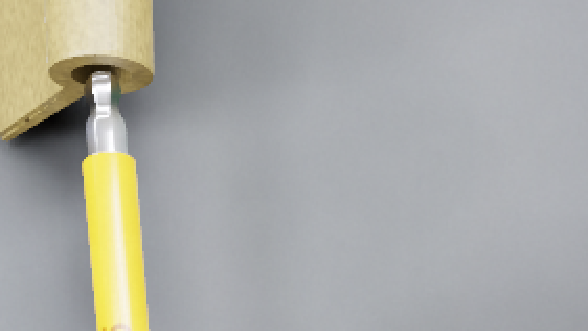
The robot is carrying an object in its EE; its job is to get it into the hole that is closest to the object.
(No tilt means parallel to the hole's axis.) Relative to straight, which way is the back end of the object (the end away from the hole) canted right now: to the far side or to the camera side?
Camera side
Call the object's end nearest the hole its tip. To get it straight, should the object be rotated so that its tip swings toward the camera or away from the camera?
Toward the camera
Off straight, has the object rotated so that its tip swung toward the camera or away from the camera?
Away from the camera
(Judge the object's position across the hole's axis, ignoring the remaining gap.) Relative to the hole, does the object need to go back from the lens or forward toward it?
Back from the lens, 3.0 mm.
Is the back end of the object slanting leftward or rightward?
It slants rightward.
